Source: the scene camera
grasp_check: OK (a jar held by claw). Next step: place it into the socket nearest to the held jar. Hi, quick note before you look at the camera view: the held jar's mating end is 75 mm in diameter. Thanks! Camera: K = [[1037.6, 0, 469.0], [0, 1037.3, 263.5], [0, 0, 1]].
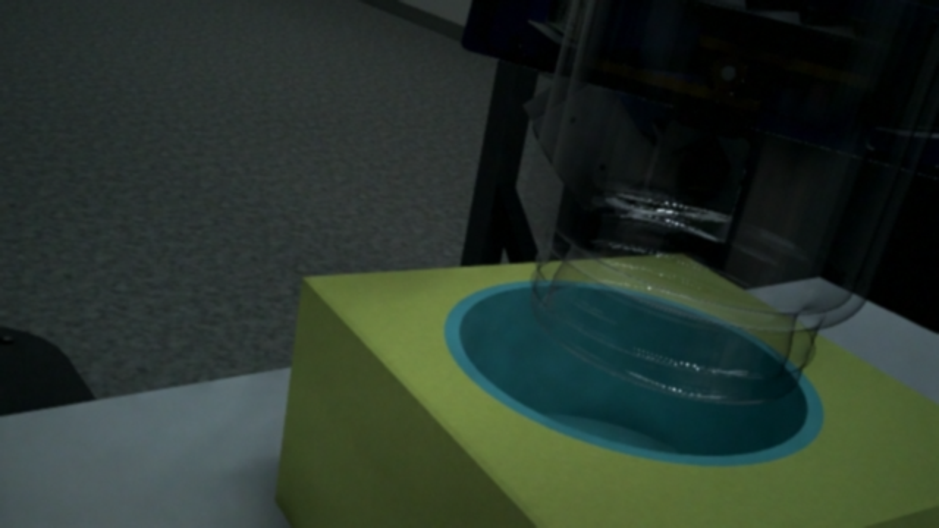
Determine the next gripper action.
Tilt the jar's tail end 2° to the left, pivoting on its bottom. Move the jar 5.2 mm to the left and 7.9 mm nearer to the camera. Then push it straight in.
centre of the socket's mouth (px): (631, 358)
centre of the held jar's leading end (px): (661, 337)
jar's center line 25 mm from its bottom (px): (693, 234)
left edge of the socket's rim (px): (465, 313)
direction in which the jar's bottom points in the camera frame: [-0.22, 0.92, 0.34]
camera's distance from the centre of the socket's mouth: 23.0 cm
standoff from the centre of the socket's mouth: 3.3 mm
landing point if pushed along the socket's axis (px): (658, 350)
